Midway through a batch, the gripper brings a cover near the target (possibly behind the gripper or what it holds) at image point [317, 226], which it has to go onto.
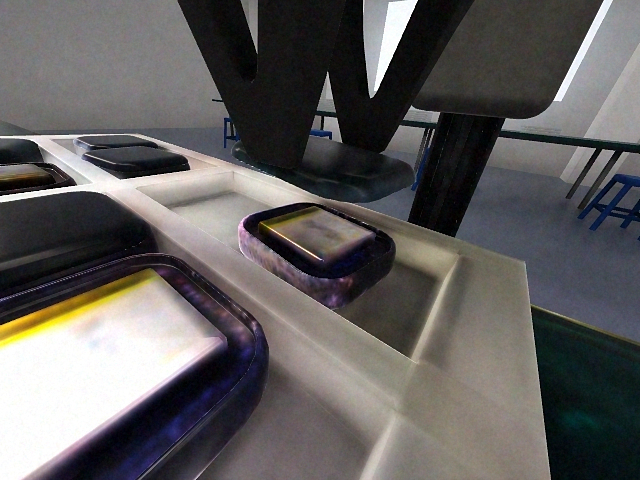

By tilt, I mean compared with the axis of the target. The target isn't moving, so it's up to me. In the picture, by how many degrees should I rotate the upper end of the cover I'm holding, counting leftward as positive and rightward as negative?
3°

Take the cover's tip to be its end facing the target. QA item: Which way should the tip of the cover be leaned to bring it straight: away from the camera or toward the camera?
The tip should be leaned 3° toward the camera.

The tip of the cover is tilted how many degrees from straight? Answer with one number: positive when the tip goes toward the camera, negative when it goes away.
-3°
